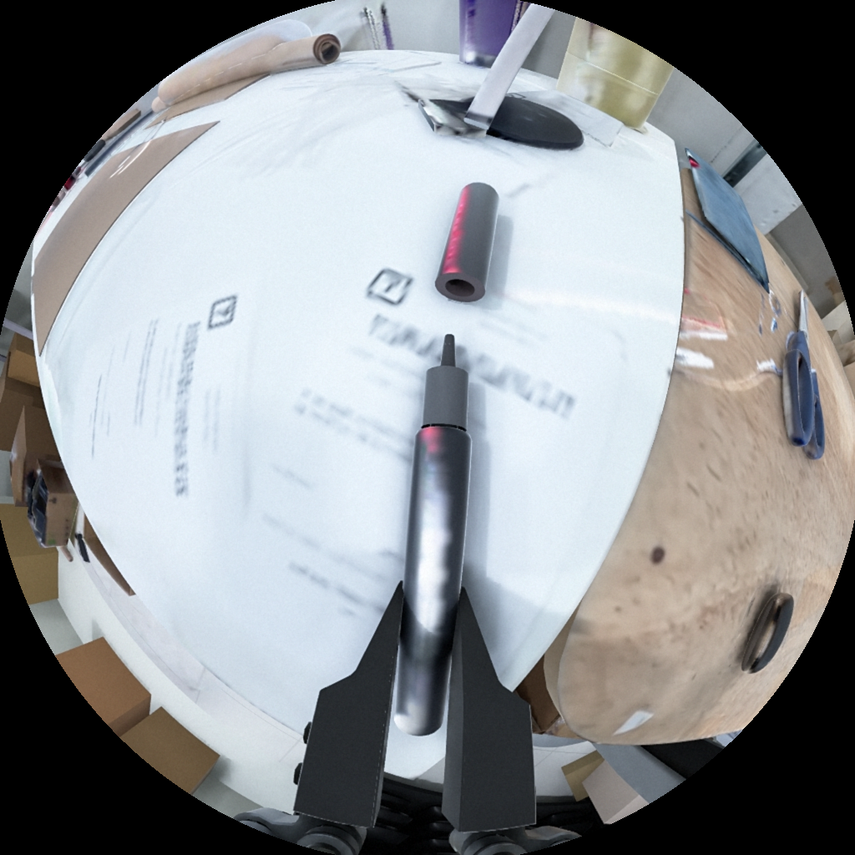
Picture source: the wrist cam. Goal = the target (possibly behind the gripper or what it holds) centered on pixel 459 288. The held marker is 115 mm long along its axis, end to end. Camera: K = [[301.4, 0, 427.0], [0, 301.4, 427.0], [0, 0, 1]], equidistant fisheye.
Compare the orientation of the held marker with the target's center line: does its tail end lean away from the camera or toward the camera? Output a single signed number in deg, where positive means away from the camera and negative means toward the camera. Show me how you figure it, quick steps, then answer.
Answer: If it were straight, the held marker would be seen about 64° from end-on
It's seen about 59° from end-on
Its tail end leans 64 - 59 = 5° toward the camera, so its leading end points away from the camera
=> -5

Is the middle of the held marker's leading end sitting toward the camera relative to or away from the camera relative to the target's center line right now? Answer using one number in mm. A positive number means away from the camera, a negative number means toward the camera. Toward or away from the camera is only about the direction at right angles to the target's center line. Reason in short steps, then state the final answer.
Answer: Leading end at [449, 335], target at [459, 288]
Gap along the axis ≈ 15.6 mm
Pushed straight in, it lands at [459, 291]
Its miss has a component of 3.8 px away from the camera
Scale that way ≈ 1.81 px/mm
Offset = 3.8 / 1.81 = 2.1 mm
=> 2.1

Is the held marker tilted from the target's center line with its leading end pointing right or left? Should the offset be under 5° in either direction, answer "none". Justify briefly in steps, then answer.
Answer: Leading end at [449, 335]
50 mm back along its center line: [437, 518]
If it were straight, that would be at [410, 512]
The difference has a component of 26.5 px right
At about 3.96 px/mm, that's 26.5 / 3.96 = 6.7 mm
Its tail end leans asin(6.7 / 50) = 8° that way, so its leading end points left
=> left

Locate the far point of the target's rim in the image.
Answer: [458, 296]

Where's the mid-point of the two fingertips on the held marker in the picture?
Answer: [431, 581]

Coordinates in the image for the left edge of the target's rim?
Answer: [445, 284]

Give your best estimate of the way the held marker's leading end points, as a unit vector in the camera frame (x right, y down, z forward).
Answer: [0.08, -0.97, 0.23]

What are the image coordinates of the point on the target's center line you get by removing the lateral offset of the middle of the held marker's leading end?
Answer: [450, 332]
